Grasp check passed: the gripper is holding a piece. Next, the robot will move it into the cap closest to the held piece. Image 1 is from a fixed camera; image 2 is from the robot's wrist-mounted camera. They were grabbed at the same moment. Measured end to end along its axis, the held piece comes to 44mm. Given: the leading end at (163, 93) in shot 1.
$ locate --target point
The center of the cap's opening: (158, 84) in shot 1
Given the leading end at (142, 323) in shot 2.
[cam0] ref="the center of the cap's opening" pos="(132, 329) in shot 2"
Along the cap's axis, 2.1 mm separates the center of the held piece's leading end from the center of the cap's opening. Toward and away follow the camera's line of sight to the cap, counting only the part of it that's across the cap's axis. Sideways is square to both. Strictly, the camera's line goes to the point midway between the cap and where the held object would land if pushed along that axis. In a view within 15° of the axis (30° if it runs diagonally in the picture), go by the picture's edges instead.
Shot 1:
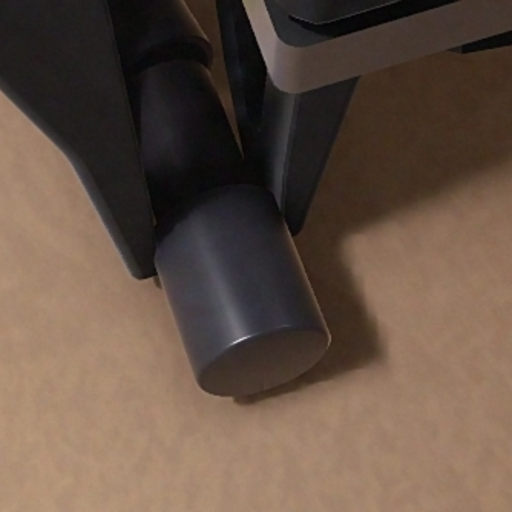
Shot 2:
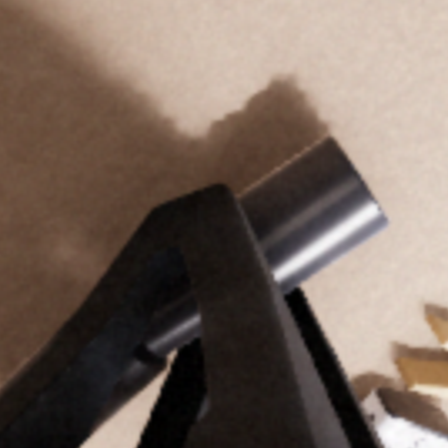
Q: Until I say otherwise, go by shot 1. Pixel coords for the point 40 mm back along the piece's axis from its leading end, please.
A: (255, 340)
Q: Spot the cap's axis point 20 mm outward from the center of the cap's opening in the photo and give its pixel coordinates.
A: (224, 194)
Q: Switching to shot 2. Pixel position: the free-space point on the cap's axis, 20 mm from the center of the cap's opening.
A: (217, 250)
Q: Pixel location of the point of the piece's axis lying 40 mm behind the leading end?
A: (343, 190)
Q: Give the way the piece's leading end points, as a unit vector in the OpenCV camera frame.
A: [-0.80, 0.53, 0.29]
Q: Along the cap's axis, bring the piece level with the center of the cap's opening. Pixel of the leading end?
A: (134, 331)
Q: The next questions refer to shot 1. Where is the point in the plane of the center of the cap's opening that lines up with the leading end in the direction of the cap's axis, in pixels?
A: (157, 82)
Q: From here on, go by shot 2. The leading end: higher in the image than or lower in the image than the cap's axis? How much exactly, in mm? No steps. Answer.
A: lower, 0.4 mm
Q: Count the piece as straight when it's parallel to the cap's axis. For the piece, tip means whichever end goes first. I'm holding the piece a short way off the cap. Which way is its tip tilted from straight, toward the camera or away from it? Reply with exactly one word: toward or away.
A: toward
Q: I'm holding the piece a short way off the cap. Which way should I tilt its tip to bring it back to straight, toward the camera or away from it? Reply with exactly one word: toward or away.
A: away
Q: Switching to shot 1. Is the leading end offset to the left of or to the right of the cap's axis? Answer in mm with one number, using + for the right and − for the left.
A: 0.0
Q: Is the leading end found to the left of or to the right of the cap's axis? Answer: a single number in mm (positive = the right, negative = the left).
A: 0.0
